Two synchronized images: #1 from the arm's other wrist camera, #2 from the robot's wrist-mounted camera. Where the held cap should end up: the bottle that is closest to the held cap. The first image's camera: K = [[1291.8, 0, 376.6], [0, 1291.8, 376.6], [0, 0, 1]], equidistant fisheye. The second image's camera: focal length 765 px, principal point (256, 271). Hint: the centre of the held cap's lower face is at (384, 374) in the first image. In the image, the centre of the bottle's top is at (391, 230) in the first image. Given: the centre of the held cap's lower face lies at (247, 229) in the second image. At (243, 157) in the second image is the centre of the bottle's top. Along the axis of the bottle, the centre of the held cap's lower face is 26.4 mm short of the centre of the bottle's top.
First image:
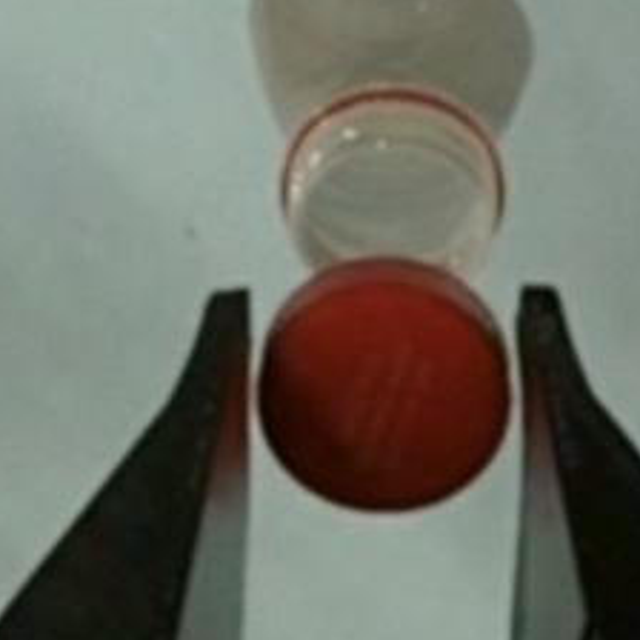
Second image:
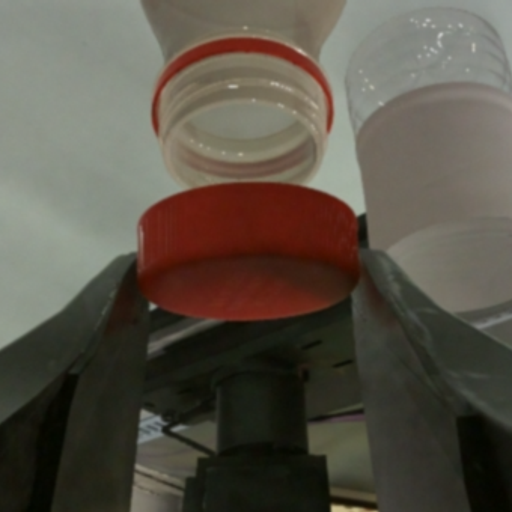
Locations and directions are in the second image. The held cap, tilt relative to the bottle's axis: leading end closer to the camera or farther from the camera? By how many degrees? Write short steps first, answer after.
If it were straight, the held cap would be seen about 54° from end-on
It's seen about 67° from end-on
Its tail end leans 67 - 54 = 13° farther from the camera, so its leading end points closer to the camera
Answer: closer, 13 degrees
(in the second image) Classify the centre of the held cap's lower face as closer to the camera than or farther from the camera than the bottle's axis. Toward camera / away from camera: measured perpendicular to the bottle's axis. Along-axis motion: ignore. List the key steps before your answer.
The second image: leading end at (247, 229), bottle at (243, 157)
The first image: leading end at (384, 374), bottle at (391, 230)
Let g be the gap along the axis, d the offset away from the second image's camera, and s the offset to the right in the second image
s ≈ 0.6 mm
In the second image it looks 13.1 mm out along the axis: 0.75 g + 0.66 d = 13.1
In the first image it looks 22.7 mm out along the axis: 0.54 g - 0.84 d - 0.01 s = 22.7
Solving: g = 26.3 mm, d = -10.1 mm
Answer: closer
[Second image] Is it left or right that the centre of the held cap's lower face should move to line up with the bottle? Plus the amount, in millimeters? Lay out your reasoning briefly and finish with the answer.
Leading end at (247, 229), bottle at (243, 157)
Gap along the axis ≈ 26.4 mm
Pushed straight on, it lands at (245, 124)
Its miss has a component of 2.7 px right
Scale that way ≈ 4.81 px/mm
Offset = 2.7 / 4.81 = 0.6 mm
Answer: left, 0.6 mm
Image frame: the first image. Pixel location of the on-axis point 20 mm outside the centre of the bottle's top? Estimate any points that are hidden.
(390, 298)
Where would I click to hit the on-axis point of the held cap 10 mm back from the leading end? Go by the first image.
(383, 402)
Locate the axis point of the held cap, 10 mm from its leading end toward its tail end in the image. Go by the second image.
(249, 281)
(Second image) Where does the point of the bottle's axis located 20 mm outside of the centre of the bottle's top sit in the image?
(244, 233)
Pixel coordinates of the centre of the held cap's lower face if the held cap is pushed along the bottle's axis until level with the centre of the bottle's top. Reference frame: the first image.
(387, 279)
